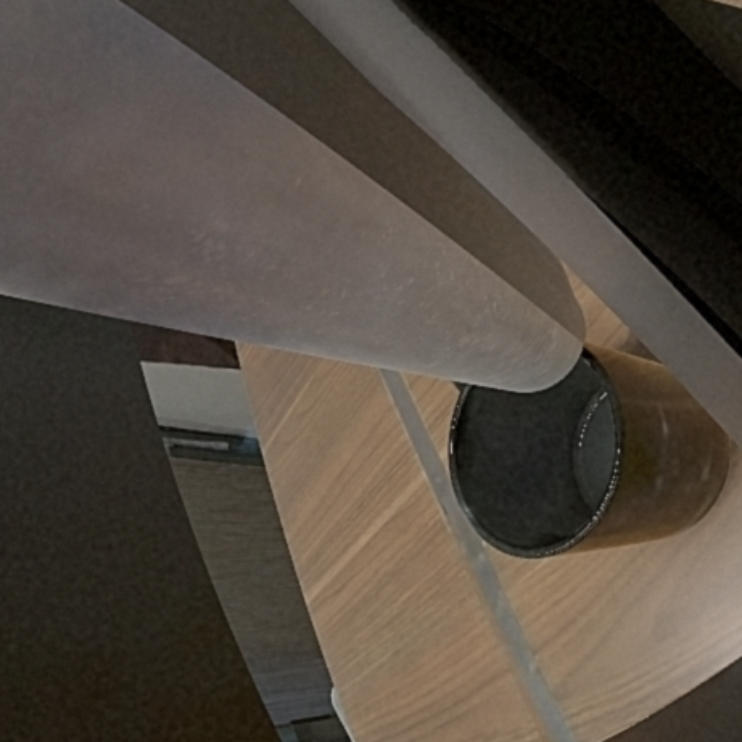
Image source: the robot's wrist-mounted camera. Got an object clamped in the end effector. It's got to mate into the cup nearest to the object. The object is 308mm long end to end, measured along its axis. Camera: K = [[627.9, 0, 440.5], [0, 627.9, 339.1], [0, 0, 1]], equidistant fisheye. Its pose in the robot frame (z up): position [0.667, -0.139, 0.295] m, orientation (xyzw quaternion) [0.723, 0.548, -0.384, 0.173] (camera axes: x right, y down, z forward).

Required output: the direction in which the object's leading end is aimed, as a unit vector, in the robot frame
[-0.18, -0.43, -0.89]
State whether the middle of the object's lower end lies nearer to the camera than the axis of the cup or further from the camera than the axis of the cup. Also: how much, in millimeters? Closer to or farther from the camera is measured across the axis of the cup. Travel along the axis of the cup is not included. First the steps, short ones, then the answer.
Leading end at [526, 332], cup at [524, 444]
Gap along the axis ≈ 14.3 mm
Pushed straight in, it lands at [549, 338]
Its miss has a component of 6.9 px nearer to the camera
Scale that way ≈ 1.93 px/mm
Offset = 6.9 / 1.93 = 3.6 mm
So: 3.6 mm nearer
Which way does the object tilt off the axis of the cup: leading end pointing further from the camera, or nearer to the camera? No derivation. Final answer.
Further
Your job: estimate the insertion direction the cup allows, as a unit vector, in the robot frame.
[0.00, 0.00, -1.00]
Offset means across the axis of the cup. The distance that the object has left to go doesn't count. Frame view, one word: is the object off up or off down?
up
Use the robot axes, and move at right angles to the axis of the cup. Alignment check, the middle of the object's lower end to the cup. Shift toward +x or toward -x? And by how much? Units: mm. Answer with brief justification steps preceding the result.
Move toward the bottom of the picture ≈ 42.9 mm, along [0.91, -0.41, 0.00]
Move further from the camera ≈ 3.6 mm, along [-0.41, -0.91, 0.00]
x: 42.9 × 0.91 + 3.6 × -0.41 = 37.6 mm
So: 37.6 mm +x
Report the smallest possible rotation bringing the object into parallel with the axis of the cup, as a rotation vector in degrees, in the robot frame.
[25, -11, 0]
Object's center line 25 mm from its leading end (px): [509, 322]
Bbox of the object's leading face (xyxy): [469, 273, 586, 392]
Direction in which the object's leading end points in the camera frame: [0.36, 0.13, 0.92]
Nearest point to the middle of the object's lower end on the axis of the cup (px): [499, 442]
